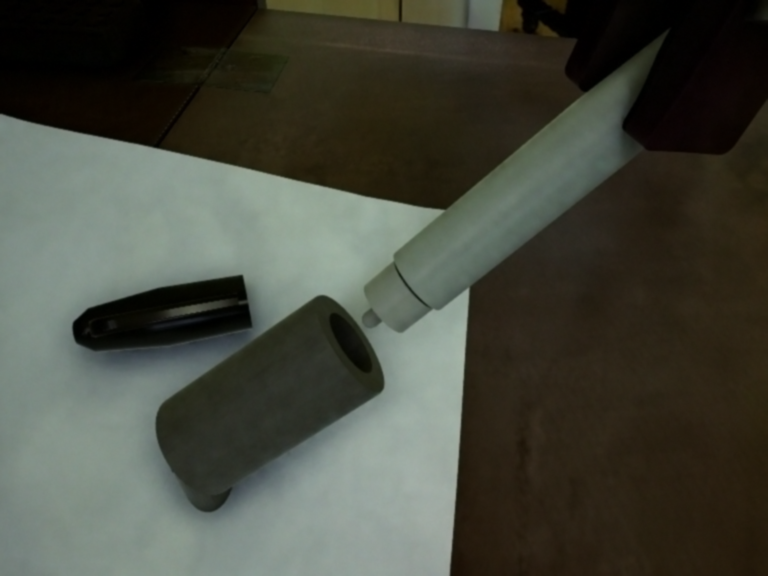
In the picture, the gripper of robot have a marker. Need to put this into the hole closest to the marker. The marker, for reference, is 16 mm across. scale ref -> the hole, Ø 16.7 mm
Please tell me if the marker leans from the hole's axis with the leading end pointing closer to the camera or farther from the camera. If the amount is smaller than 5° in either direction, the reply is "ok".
Farther

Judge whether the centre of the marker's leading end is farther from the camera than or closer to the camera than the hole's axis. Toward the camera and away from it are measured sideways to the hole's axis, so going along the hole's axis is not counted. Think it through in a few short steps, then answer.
Leading end at (364, 324), hole at (351, 342)
Gap along the axis ≈ 6.0 mm
Pushed straight in, it lands at (343, 338)
Its miss has a component of 4.4 px closer to the camera
Scale that way ≈ 1.32 px/mm
Offset = 4.4 / 1.32 = 3.3 mm
Final answer: Closer

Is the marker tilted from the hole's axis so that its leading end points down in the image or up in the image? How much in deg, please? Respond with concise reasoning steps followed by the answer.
Leading end at (364, 324)
50 mm back along its center line: (544, 179)
If it were straight, that would be at (555, 197)
The difference has a component of 20.6 px up in the image
At about 4.86 px/mm, that's 20.6 / 4.86 = 4.2 mm
Its tail end leans asin(4.2 / 50) = 5° that way, so its leading end points down in the image
Final answer: 5° down

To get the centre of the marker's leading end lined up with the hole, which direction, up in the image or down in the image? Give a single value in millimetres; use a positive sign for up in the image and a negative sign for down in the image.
-1.8
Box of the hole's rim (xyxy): [329, 312, 372, 373]
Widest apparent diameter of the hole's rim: 71 px
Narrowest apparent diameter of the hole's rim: 22 px
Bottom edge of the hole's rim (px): (370, 372)
